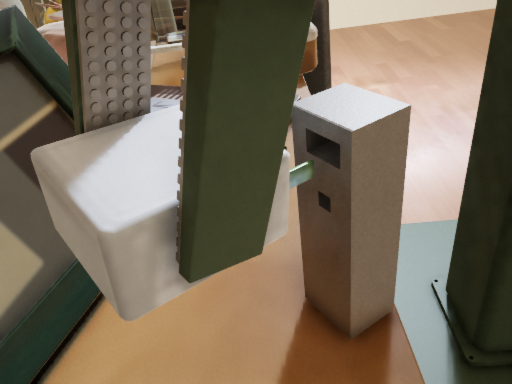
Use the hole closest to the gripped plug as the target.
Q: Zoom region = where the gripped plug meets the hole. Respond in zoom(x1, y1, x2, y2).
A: zoom(270, 110, 370, 210)
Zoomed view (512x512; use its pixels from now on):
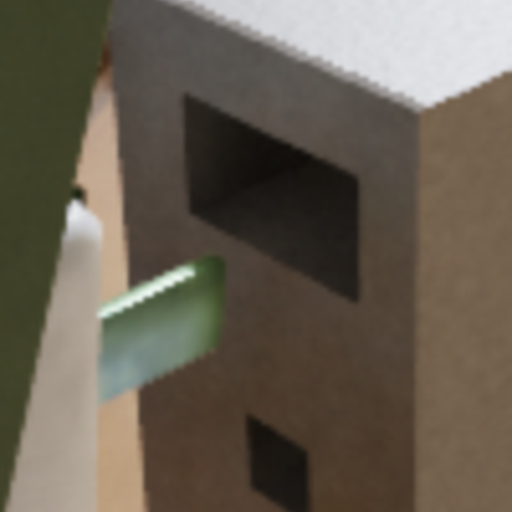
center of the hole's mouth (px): (268, 196)
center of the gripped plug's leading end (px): (147, 261)
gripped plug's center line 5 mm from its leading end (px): (90, 287)
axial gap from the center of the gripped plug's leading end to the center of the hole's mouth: 8.0 mm
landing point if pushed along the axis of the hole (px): (242, 217)
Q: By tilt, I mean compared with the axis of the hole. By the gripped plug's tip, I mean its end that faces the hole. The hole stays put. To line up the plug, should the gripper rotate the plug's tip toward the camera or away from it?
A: Rotate the tip 8° toward the camera.
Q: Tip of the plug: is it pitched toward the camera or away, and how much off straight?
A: Away, 8°
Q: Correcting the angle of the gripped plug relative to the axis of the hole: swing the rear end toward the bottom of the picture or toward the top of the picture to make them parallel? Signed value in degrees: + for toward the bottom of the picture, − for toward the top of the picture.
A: 0
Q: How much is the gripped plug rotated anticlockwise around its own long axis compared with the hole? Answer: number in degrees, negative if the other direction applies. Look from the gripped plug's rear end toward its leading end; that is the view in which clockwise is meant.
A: -3
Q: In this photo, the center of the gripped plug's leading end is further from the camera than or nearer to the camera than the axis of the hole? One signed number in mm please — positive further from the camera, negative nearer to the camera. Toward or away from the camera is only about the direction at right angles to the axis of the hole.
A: 3.8
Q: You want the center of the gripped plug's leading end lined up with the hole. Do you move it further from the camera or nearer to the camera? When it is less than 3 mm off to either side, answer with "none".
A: nearer
